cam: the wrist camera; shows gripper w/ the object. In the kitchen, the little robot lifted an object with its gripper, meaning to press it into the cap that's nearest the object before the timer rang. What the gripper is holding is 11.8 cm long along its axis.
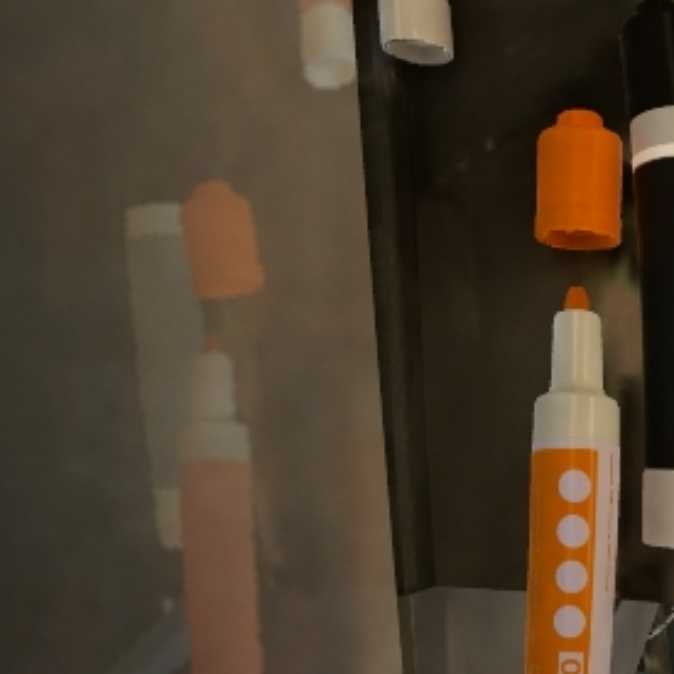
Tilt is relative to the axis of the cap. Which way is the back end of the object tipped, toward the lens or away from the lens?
Toward the lens
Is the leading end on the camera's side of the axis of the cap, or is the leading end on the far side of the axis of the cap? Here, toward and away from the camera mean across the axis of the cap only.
camera's side
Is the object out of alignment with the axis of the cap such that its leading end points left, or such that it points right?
left
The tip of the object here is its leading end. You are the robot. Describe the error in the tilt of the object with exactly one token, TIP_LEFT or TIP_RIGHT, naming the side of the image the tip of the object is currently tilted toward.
TIP_LEFT
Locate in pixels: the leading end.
(577, 287)
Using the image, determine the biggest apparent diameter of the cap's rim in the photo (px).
66 px
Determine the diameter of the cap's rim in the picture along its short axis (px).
16 px
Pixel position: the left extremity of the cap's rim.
(544, 238)
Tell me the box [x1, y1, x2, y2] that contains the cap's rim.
[544, 231, 610, 248]
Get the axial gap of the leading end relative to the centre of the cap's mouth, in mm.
12 mm
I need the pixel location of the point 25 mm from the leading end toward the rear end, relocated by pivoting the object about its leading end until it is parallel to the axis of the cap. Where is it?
(572, 405)
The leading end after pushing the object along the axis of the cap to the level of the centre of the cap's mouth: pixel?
(578, 232)
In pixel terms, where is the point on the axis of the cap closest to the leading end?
(575, 294)
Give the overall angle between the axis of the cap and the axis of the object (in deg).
10.6 deg
